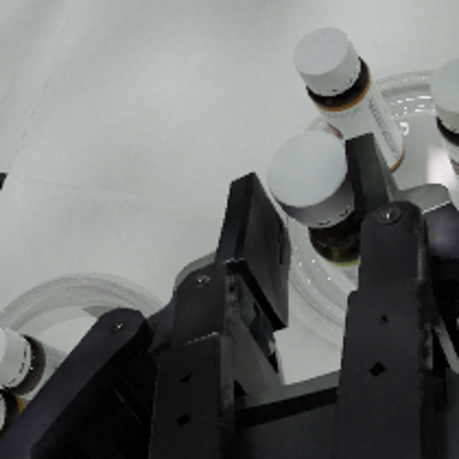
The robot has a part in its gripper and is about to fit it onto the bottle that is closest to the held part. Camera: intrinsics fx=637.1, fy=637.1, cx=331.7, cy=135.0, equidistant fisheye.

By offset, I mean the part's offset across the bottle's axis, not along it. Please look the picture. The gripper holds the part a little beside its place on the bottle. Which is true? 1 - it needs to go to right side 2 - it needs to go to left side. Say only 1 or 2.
2
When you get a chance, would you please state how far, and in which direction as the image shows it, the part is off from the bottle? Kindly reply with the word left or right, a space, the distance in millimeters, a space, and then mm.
right 7 mm
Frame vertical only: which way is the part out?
Toward the bottom
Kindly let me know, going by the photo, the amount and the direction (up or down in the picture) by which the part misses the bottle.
Down, 7 mm
